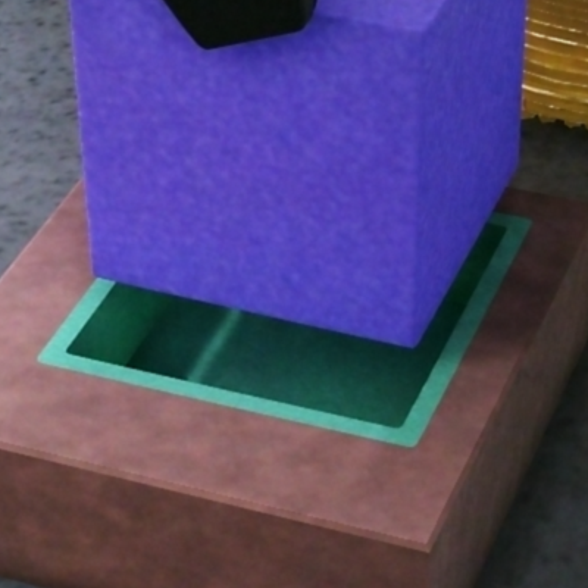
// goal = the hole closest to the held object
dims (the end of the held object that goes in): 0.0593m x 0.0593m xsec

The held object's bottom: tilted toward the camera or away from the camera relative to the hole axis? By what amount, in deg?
0 degrees
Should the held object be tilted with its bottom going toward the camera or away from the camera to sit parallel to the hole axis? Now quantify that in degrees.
0 degrees
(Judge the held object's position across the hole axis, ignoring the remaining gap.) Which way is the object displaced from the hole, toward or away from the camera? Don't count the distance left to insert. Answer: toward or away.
away
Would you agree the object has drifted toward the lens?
No
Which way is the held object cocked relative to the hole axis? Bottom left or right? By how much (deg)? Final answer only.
Left, 1 degree
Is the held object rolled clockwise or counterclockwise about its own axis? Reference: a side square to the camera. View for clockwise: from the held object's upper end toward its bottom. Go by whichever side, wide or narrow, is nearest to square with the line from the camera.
Clockwise
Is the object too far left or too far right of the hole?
right
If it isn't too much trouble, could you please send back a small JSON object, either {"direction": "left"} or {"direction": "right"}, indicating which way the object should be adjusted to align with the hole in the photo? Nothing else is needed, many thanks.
{"direction": "left"}
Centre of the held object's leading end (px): (311, 220)
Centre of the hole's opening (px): (293, 287)
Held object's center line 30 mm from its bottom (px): (310, 74)
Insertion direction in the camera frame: [0.04, 0.77, 0.64]
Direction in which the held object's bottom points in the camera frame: [0.03, 0.77, 0.63]
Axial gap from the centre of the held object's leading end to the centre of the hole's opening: 3.6 mm
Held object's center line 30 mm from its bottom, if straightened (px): (308, 74)
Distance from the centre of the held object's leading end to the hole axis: 15.6 mm
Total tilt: 1 degree
